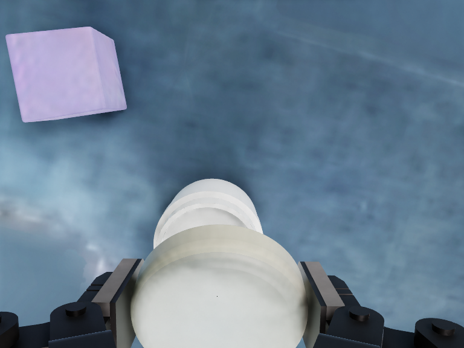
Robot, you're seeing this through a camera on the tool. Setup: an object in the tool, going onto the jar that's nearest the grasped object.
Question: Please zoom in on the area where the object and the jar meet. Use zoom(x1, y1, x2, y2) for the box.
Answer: zoom(80, 68, 360, 348)
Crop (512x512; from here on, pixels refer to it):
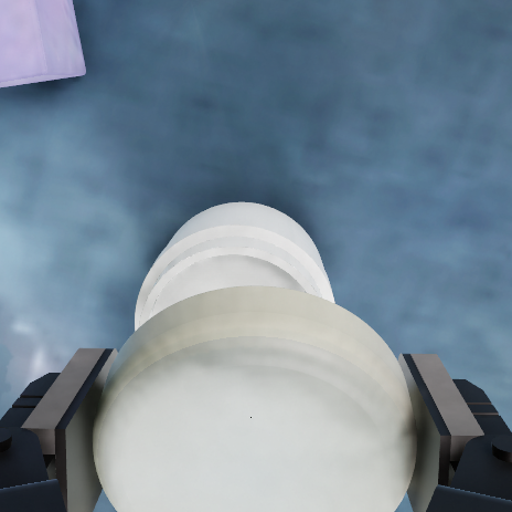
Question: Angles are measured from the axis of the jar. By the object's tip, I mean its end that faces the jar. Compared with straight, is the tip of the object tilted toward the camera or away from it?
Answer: The tip is tilted 16.4° toward the camera.
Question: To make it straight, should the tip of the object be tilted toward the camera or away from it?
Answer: The tip should be tilted 16.4° away from the camera.
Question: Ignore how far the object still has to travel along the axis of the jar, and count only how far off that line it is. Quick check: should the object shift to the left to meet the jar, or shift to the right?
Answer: It should shift to the left.
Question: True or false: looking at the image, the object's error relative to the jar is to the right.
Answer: True
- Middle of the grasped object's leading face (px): (256, 414)
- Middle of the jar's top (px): (233, 340)
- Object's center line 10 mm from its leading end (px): (255, 454)
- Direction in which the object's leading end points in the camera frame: [0.00, -0.43, 0.90]
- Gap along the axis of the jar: 38 mm
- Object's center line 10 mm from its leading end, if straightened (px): (255, 440)
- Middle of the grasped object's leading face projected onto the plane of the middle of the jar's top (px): (260, 340)
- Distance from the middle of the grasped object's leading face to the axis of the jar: 6 mm
